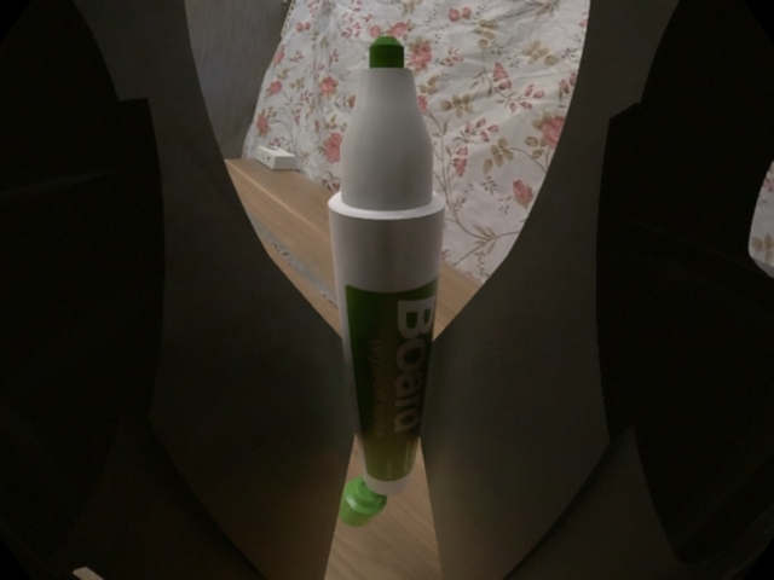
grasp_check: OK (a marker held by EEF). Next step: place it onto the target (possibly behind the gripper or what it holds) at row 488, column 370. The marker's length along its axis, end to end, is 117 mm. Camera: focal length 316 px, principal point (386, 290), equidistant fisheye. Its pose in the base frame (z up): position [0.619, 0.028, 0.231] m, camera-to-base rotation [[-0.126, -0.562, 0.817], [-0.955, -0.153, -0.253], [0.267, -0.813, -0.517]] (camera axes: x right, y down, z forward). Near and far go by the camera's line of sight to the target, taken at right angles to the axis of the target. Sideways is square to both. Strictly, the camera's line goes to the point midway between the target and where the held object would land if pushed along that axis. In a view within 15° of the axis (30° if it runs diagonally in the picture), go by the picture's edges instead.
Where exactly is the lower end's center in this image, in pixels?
(387, 474)
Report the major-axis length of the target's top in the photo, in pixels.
29 px
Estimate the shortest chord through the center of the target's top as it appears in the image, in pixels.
25 px
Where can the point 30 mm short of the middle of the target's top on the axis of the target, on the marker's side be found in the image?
(394, 453)
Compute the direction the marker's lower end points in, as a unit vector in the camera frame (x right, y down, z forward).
[0.00, 0.84, 0.54]
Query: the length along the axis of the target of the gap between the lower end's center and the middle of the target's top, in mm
7.9 mm
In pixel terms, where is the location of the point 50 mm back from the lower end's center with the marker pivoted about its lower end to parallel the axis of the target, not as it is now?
(445, 389)
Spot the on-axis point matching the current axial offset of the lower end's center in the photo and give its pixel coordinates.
(375, 481)
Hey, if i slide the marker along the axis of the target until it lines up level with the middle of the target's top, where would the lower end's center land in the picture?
(382, 482)
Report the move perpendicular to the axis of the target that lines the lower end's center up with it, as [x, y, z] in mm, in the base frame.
[-2.7, 4.6, 0.0]
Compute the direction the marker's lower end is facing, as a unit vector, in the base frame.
[-0.03, -0.27, -0.96]
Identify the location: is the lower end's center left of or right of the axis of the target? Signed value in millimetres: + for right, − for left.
2.0
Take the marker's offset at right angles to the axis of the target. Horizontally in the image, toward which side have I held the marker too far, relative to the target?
The right.
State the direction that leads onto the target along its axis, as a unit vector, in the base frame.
[0.00, 0.00, -1.00]
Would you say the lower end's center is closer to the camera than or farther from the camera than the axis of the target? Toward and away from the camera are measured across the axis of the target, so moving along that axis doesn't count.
Farther
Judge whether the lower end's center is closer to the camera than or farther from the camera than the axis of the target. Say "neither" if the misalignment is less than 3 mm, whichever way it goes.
Farther
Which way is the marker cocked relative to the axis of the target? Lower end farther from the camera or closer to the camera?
Farther
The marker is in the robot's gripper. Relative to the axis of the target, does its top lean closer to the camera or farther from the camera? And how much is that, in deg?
Closer, 8.4°
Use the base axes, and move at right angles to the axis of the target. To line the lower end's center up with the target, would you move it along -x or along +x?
-x
